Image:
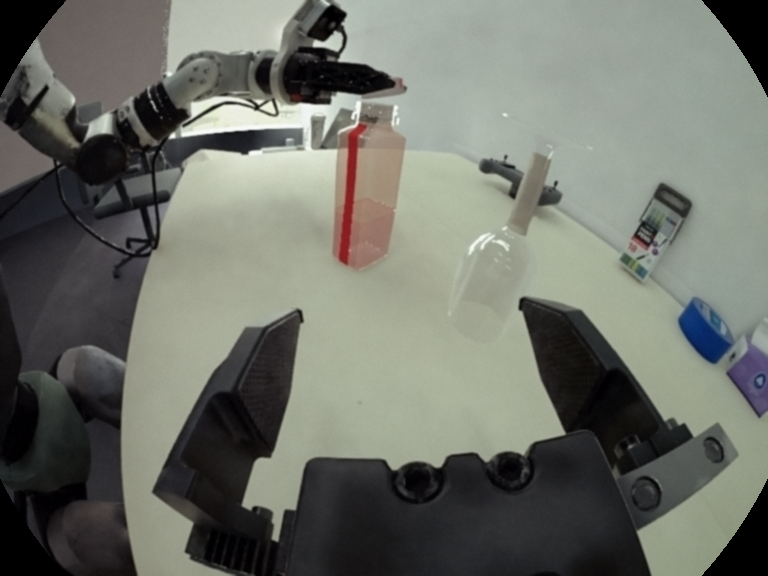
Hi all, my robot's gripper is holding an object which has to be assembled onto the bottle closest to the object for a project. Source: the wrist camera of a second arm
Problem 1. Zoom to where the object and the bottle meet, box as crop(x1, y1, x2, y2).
crop(340, 40, 440, 140)
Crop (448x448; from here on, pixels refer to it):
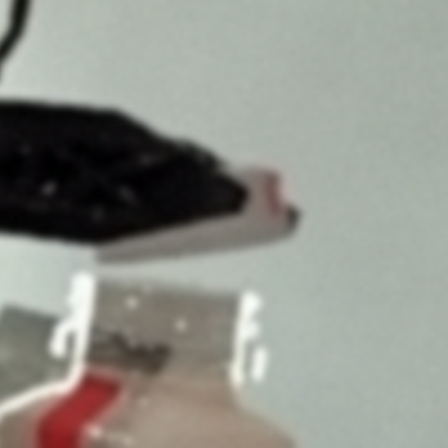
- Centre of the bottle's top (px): (169, 284)
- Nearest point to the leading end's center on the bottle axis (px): (174, 248)

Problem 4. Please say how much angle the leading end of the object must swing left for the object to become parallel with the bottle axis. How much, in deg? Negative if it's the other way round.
+16

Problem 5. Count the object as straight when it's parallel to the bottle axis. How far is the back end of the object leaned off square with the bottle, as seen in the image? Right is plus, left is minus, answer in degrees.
-16°
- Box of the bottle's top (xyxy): [79, 274, 258, 297]

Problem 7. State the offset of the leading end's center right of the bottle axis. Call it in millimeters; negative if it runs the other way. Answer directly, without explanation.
+4

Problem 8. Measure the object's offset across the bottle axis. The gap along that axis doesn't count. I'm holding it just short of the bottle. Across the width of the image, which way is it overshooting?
To the right.
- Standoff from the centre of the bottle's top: 8 mm
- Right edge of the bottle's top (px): (258, 296)
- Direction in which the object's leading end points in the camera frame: [0.14, 0.84, 0.52]
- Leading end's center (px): (193, 249)

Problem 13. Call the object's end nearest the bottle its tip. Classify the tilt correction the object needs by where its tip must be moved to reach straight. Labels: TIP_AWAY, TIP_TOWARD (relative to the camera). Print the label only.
TIP_AWAY
